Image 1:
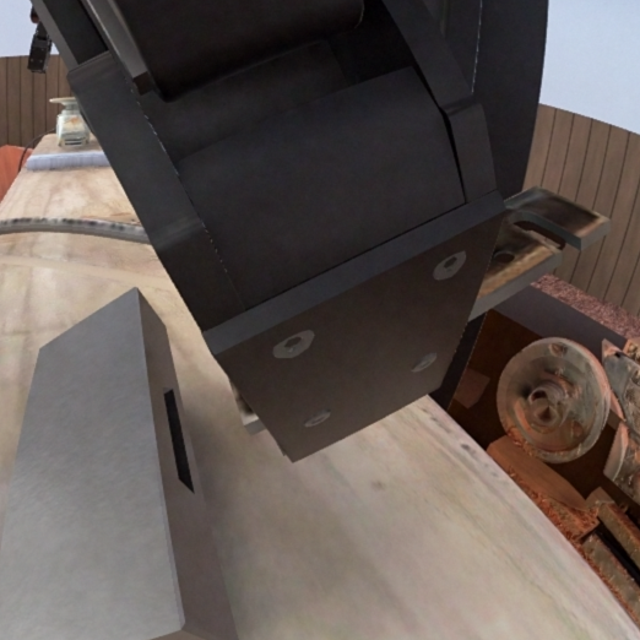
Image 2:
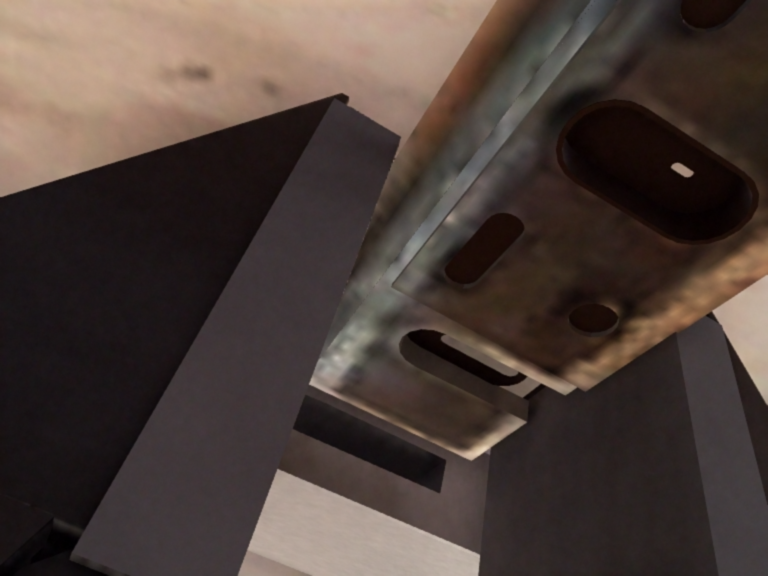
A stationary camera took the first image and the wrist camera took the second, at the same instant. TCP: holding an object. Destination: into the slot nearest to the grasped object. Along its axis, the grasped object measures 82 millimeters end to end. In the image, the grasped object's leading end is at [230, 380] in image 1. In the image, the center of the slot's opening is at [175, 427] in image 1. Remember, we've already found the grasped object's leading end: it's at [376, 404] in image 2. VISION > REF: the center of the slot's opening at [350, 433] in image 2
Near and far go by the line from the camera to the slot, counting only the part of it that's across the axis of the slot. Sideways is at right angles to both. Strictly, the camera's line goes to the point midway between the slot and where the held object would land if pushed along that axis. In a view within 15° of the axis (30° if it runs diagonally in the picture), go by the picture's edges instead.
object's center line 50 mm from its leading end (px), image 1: [463, 258]
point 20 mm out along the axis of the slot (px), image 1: [271, 374]
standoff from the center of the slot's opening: 13.1 mm
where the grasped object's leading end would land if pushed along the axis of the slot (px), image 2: [335, 445]
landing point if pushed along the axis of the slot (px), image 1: [167, 414]
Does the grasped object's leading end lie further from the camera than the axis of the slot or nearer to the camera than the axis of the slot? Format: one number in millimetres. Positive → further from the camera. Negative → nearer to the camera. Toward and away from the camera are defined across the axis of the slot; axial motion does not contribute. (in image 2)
-2.8
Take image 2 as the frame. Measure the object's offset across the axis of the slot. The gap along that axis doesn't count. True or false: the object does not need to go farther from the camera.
False
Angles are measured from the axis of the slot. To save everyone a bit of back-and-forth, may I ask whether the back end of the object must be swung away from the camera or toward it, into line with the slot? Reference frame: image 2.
Toward
